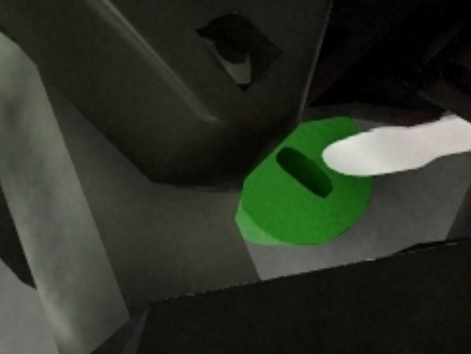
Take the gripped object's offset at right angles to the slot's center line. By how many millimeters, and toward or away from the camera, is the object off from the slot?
7.5 mm away from the camera.
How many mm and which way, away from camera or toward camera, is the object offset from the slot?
7.5 mm away from the camera.
